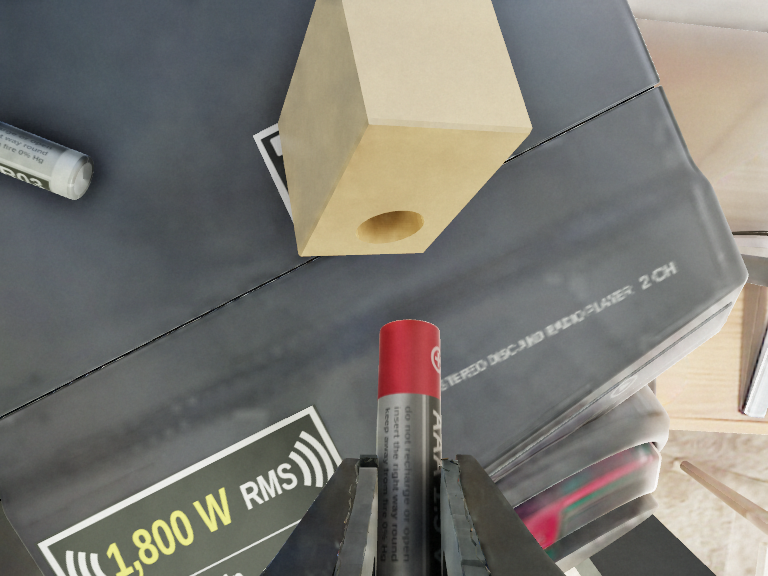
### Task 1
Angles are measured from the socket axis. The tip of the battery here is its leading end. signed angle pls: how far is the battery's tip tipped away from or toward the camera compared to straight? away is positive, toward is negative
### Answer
+6°
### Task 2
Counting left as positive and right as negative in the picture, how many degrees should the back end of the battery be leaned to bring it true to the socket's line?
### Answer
-12°
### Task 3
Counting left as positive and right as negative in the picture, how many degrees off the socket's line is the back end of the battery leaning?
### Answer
12°
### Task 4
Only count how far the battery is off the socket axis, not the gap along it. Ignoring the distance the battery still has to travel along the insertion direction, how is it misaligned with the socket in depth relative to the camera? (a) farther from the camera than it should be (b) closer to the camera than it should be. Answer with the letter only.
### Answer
b
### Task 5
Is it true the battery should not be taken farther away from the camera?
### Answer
No
